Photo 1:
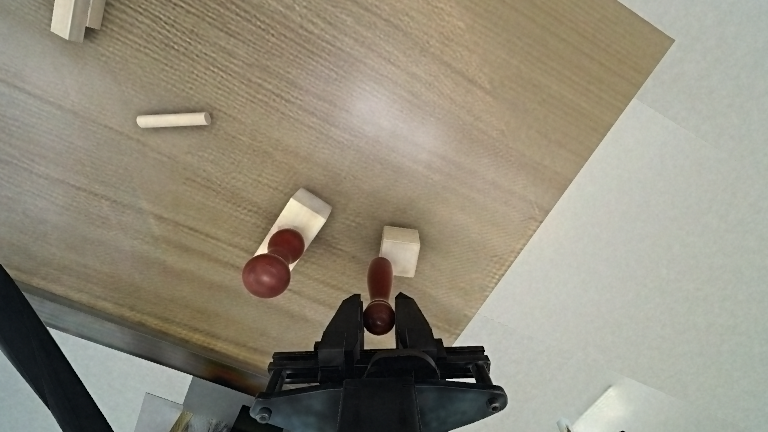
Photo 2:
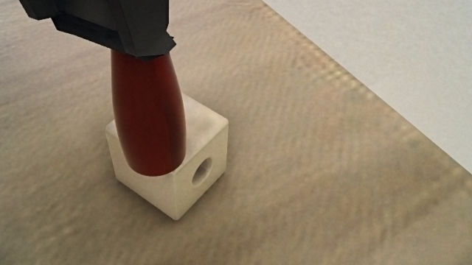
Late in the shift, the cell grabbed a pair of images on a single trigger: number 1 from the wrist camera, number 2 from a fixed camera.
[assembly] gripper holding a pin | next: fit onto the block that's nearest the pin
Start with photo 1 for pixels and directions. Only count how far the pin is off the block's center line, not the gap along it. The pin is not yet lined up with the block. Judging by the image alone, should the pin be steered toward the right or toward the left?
Toward the right
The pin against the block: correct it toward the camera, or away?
toward the camera
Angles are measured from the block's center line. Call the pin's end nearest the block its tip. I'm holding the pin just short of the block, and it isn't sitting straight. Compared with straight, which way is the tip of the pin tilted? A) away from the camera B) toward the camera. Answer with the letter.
A
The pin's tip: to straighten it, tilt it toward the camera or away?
Toward, by 3°.
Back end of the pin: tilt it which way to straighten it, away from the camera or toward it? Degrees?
Away from the camera, 3°
